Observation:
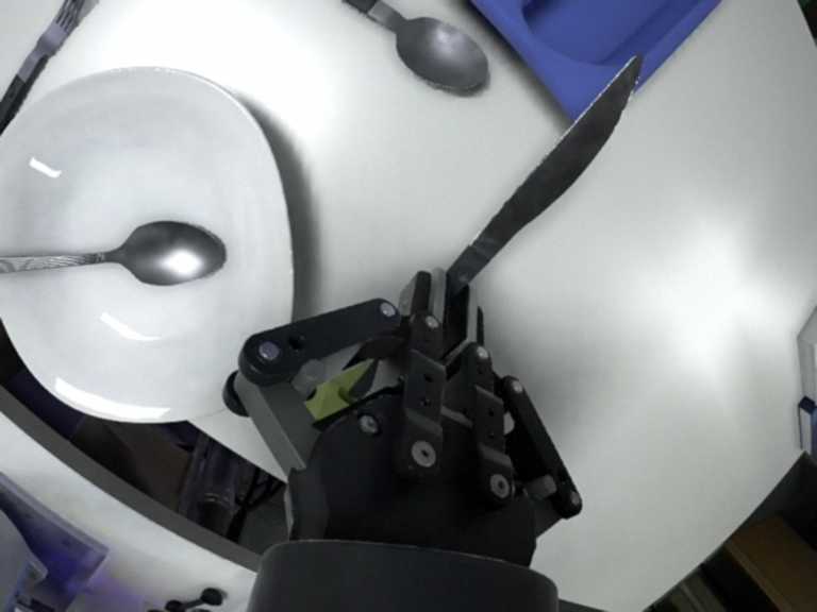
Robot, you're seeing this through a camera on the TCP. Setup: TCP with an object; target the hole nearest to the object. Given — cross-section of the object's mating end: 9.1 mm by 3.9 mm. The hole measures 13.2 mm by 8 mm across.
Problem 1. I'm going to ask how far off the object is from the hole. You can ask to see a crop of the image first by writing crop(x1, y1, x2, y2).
crop(300, 340, 410, 450)
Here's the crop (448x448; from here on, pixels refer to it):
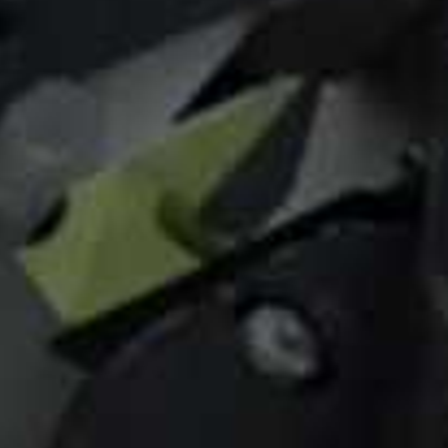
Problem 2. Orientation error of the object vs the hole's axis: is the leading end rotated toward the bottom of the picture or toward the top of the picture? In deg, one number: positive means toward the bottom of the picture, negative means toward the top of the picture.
13
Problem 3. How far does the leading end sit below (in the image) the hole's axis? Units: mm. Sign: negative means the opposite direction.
1.4
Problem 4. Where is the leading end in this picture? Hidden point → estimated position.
(218, 227)
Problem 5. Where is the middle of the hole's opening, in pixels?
(192, 231)
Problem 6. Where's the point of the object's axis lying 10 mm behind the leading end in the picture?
(254, 188)
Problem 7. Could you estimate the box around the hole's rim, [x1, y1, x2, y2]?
[153, 188, 231, 269]
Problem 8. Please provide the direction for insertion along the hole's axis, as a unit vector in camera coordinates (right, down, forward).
[-0.72, 0.49, 0.50]
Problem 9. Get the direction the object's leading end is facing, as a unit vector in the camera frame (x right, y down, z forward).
[-0.56, 0.67, 0.49]
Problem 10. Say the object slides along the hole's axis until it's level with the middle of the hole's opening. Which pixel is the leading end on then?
(200, 237)
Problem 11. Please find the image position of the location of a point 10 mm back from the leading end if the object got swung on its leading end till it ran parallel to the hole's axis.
(265, 201)
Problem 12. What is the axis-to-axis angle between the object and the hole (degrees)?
14°
